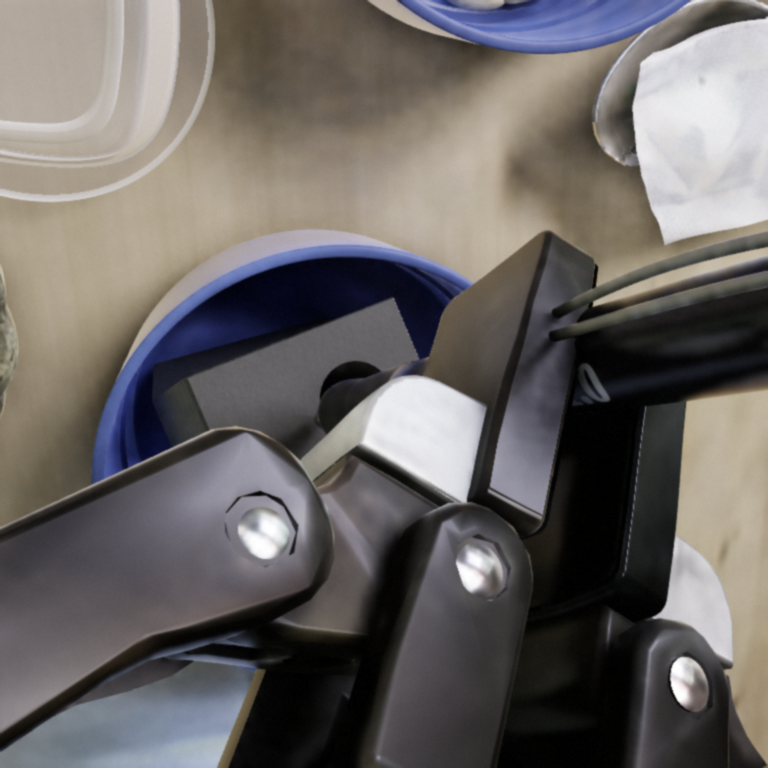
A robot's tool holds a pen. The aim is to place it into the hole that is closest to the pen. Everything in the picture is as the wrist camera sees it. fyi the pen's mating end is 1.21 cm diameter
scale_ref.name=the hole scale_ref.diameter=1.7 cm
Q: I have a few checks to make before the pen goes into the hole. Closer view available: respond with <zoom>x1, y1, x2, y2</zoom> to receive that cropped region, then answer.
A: <zoom>130, 290, 440, 600</zoom>
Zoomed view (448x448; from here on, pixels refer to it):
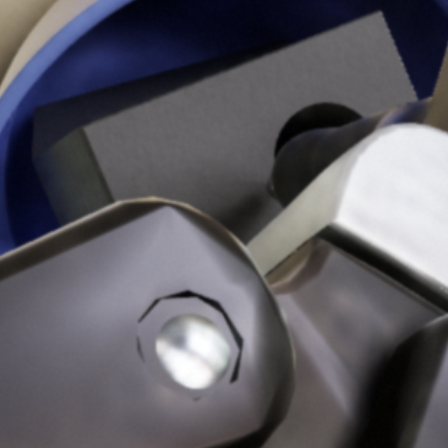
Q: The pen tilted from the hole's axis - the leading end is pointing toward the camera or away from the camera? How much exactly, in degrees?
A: Away, 1 deg
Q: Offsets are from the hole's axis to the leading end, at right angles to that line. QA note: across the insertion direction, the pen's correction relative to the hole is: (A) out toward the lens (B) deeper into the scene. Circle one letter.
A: B
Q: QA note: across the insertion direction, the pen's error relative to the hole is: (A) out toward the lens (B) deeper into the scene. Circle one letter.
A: A
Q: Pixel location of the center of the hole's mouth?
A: (329, 160)
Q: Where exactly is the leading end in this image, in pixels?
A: (275, 186)
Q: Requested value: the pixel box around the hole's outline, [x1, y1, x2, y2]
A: [274, 102, 383, 219]
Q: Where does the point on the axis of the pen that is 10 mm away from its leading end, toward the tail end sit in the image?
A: (300, 181)
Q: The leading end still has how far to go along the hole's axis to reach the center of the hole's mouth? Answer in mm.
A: 2.6 mm
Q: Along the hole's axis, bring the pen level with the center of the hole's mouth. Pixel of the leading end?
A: (269, 188)
